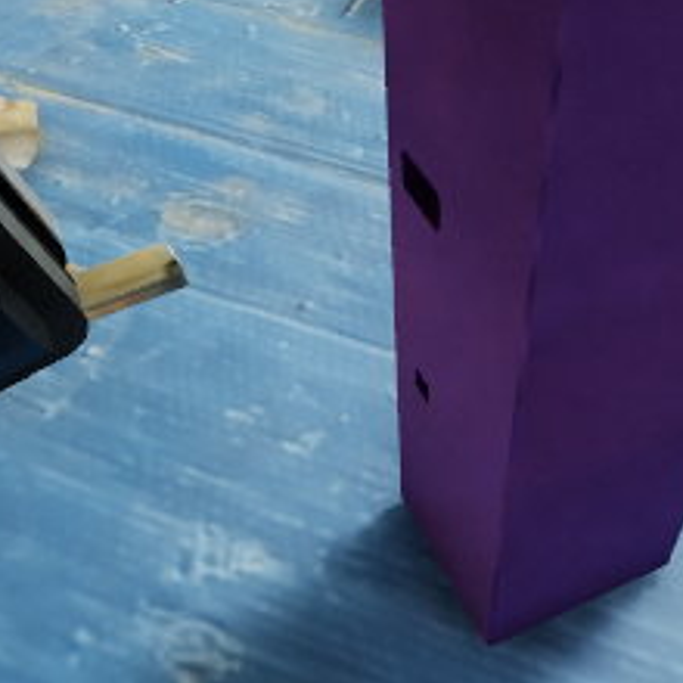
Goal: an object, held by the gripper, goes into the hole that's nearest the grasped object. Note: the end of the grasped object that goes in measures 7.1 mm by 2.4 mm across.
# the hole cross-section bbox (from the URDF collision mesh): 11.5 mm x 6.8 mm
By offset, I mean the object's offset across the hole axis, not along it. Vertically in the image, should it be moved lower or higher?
Lower

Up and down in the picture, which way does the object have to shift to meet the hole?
Down

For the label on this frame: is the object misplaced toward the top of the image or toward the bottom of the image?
Top

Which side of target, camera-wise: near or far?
Far.
